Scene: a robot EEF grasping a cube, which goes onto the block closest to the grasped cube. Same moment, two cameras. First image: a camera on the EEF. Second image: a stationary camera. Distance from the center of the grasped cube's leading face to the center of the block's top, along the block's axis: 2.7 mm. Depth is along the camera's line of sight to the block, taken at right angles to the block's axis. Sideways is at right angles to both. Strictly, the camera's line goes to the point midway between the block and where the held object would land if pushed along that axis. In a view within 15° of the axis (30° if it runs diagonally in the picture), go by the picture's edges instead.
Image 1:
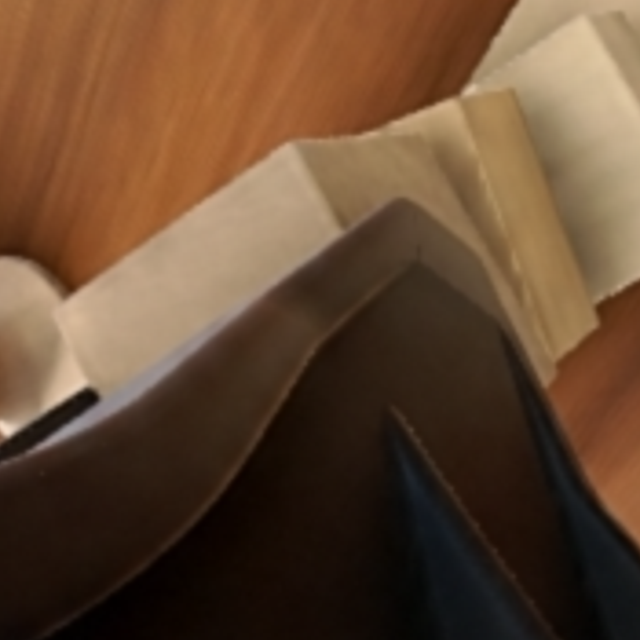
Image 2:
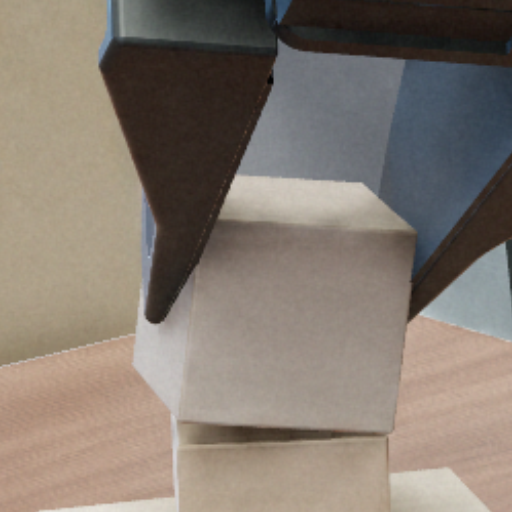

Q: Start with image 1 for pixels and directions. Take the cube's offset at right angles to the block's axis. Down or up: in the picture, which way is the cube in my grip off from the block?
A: down

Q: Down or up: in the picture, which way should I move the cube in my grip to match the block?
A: up

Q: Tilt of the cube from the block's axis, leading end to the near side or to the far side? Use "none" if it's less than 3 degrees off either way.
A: far side

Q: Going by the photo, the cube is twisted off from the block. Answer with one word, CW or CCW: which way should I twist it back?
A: CW

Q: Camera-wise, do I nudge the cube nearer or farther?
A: nearer

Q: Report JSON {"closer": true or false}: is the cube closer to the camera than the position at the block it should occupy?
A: {"closer": false}
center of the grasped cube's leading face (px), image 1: x=374, y=319
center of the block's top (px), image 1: x=390, y=269
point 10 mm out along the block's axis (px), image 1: x=340, y=292
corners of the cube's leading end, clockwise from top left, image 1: x=208, y=268, x=419, y=129, x=562, y=372, x=334, y=491
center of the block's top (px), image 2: x=277, y=410
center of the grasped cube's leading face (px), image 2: x=260, y=400
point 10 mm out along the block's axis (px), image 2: x=274, y=340
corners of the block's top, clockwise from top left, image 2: x=168, y=385, x=374, y=375, x=389, y=435, x=175, y=446
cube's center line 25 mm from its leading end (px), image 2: x=283, y=223
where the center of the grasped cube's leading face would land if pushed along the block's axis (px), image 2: x=261, y=419
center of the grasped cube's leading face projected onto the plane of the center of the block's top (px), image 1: x=387, y=312

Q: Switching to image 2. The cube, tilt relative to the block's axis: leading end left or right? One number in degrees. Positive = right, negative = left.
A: -9

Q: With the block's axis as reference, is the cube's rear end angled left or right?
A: right

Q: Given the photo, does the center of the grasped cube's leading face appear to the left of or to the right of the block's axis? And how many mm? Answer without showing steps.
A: left, 2.2 mm

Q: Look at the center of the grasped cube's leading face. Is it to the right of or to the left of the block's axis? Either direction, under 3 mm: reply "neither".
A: neither
